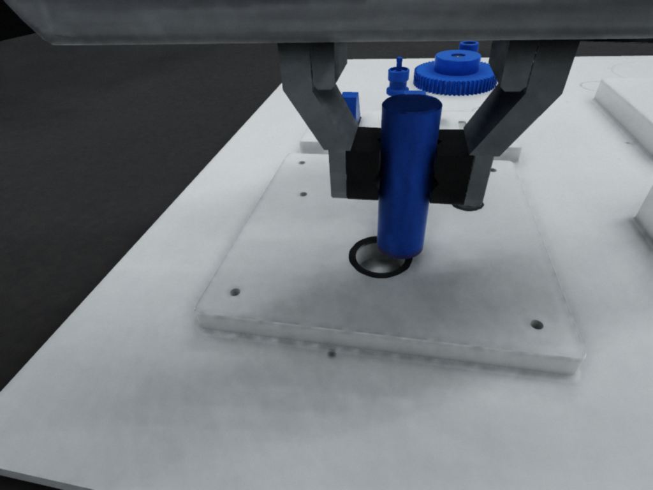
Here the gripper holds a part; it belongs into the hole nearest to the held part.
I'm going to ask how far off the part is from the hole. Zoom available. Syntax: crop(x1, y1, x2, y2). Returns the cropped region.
crop(270, 50, 500, 280)
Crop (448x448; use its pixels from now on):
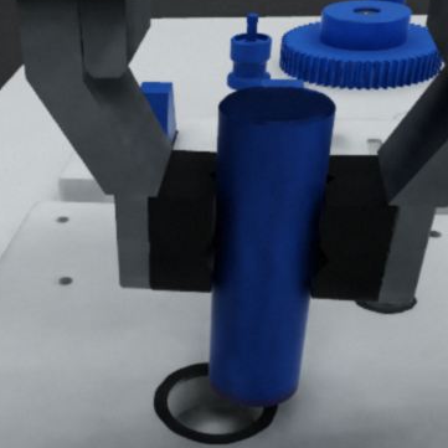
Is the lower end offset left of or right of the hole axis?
right
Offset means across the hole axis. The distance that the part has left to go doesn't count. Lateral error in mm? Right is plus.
6.5 mm
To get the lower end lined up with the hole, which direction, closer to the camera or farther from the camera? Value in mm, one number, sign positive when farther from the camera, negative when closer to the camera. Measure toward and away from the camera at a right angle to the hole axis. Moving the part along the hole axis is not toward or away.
-4.6
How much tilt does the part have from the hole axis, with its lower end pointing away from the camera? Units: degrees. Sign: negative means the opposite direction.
-1
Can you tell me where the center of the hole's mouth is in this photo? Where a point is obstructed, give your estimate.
(215, 401)
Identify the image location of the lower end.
(253, 380)
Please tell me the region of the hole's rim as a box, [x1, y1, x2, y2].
[167, 371, 264, 434]
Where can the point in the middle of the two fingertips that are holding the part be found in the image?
(260, 283)
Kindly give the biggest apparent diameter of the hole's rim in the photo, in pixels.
97
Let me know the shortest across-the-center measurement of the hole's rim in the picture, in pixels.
62
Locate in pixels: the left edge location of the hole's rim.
(167, 398)
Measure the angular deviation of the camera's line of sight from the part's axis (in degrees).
52
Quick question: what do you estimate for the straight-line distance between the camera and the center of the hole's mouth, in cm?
13.5 cm
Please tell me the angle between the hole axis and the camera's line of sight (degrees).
49
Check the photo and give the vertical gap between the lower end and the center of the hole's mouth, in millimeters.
1.5
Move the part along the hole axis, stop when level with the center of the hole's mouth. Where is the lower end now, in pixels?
(252, 387)
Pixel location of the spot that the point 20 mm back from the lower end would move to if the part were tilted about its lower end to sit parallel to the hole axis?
(260, 286)
